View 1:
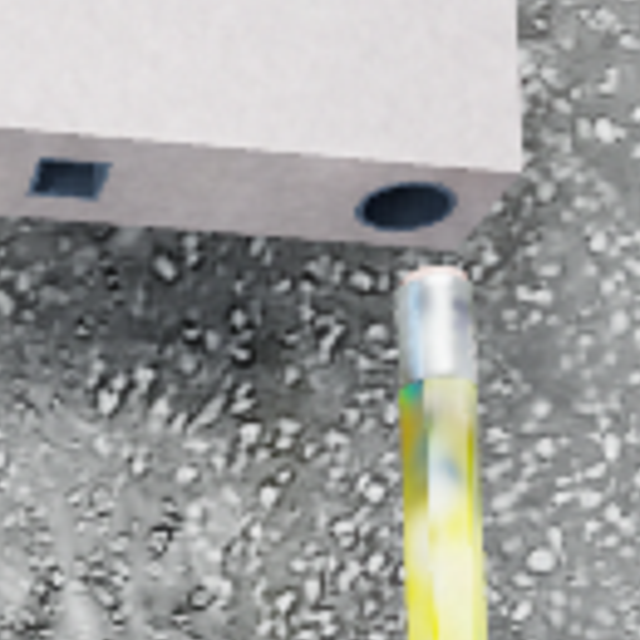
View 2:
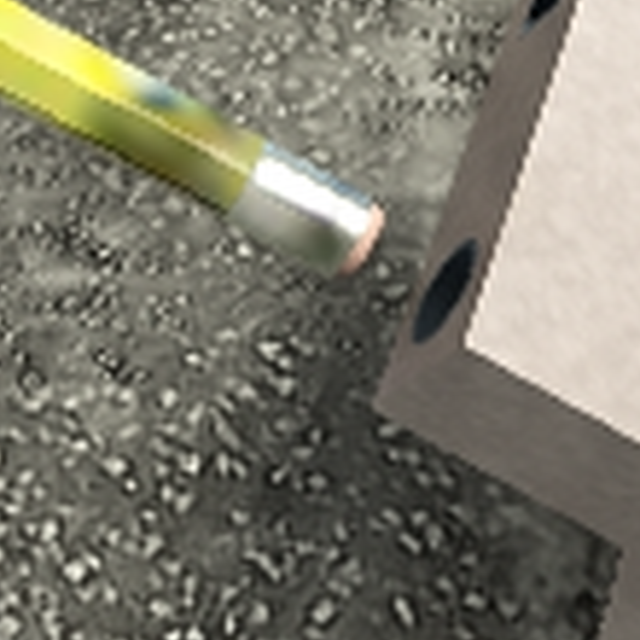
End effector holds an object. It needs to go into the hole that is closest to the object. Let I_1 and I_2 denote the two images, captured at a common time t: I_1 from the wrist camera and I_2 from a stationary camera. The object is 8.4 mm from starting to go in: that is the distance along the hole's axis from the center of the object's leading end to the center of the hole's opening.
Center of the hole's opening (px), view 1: (405, 207)
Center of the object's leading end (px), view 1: (430, 277)
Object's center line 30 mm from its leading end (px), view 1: (440, 576)
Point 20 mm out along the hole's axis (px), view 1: (413, 401)
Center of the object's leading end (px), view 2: (366, 242)
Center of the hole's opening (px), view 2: (444, 291)
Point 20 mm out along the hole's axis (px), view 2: (236, 176)
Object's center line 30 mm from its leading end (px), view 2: (43, 66)
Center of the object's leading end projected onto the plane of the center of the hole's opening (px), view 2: (455, 291)
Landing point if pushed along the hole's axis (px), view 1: (426, 194)

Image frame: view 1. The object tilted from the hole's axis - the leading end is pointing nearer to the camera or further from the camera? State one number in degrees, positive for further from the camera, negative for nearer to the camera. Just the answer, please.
-0.8

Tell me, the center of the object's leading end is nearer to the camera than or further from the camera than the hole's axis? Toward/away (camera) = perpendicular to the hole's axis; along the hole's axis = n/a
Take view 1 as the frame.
Nearer
